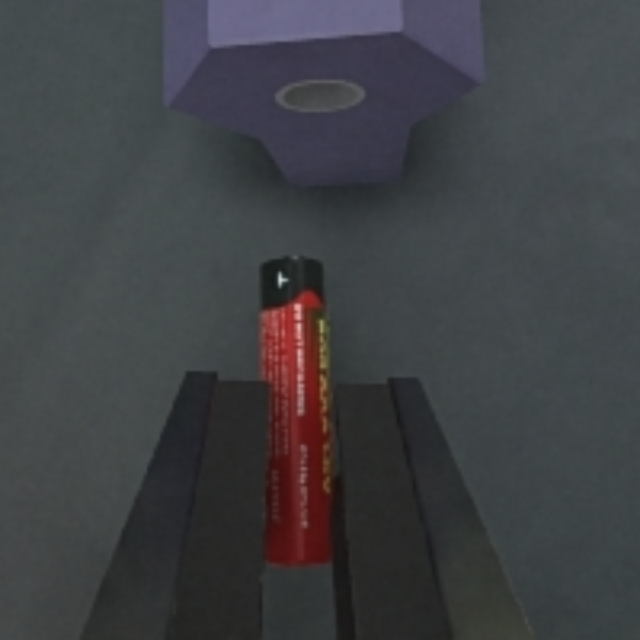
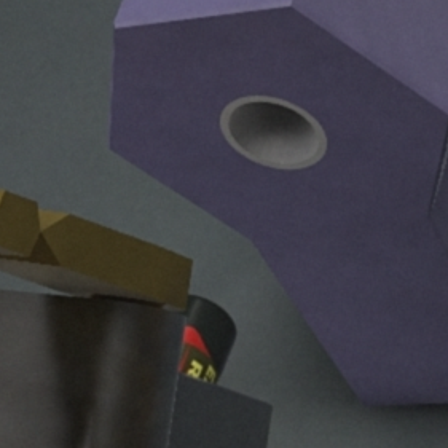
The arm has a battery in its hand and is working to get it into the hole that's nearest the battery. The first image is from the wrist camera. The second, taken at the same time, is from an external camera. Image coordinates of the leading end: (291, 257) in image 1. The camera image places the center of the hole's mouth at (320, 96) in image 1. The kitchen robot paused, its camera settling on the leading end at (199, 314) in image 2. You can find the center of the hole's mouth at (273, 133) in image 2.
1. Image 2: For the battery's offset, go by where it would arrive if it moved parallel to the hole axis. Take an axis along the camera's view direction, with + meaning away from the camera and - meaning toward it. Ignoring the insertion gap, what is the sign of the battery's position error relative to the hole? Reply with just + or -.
+

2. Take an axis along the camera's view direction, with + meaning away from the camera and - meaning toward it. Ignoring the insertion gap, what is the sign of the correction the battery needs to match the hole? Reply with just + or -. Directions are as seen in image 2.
-

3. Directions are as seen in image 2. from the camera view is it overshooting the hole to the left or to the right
to the left

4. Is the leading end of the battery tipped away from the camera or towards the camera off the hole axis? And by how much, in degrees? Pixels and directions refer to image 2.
away, 5°

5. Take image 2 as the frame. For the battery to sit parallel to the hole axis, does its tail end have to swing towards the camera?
no

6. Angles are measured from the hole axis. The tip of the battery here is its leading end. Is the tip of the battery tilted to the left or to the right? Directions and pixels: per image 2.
The tip is tilted to the right.

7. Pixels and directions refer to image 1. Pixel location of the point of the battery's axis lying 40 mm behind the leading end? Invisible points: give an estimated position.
(298, 529)

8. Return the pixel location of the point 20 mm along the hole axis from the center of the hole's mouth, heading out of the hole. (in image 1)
(324, 226)

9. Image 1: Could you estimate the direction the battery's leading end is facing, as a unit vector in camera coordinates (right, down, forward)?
[-0.02, -0.97, 0.24]

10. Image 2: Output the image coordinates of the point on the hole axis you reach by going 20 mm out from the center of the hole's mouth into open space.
(230, 259)

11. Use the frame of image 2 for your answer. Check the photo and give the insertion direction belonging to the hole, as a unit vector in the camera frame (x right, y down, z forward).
[0.26, -0.79, 0.56]

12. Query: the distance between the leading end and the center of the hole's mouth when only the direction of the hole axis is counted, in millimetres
24 mm

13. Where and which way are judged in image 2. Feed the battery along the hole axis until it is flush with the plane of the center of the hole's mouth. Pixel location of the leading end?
(251, 165)

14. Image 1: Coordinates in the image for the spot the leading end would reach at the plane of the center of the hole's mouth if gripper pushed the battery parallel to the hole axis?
(287, 111)
